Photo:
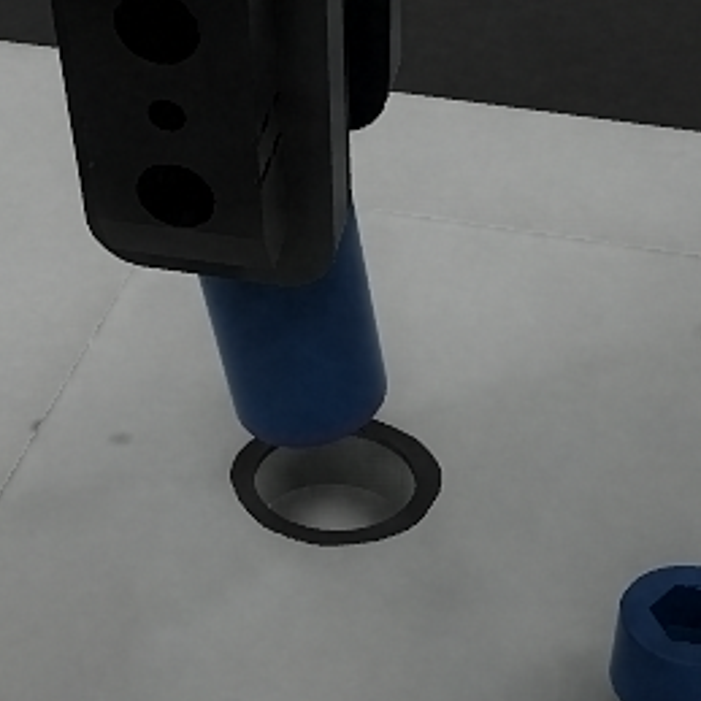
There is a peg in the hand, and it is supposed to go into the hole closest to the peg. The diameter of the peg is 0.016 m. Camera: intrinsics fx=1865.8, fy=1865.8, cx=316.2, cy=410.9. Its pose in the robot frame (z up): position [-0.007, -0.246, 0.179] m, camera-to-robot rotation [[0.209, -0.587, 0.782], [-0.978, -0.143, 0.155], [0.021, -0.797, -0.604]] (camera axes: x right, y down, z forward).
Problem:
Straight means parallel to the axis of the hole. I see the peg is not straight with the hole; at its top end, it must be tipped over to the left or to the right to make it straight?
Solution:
It must be tipped to the right.
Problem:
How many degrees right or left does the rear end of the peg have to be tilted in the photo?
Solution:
10.2° right.
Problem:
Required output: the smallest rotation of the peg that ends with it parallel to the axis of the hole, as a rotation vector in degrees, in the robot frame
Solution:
[9, 10, 0]
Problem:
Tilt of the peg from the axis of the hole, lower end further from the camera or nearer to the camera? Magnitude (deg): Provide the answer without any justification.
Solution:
8.2° further
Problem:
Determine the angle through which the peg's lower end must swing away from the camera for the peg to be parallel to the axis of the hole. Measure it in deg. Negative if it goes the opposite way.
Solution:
-8.2
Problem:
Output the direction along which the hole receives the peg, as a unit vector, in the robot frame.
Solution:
[0.00, 0.00, -1.00]
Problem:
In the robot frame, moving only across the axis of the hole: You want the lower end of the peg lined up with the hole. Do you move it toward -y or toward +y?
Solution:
-y
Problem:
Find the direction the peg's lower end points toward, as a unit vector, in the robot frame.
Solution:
[0.17, -0.15, -0.97]
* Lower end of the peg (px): (311, 394)
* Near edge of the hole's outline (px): (333, 530)
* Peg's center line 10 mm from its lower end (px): (294, 324)
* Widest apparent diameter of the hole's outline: 162 px
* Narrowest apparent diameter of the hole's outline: 102 px
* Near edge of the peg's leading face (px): (311, 451)
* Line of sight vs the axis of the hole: 50.8°
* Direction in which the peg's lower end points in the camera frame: [0.16, 0.70, 0.70]
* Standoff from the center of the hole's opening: 10 mm
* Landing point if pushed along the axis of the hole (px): (309, 468)
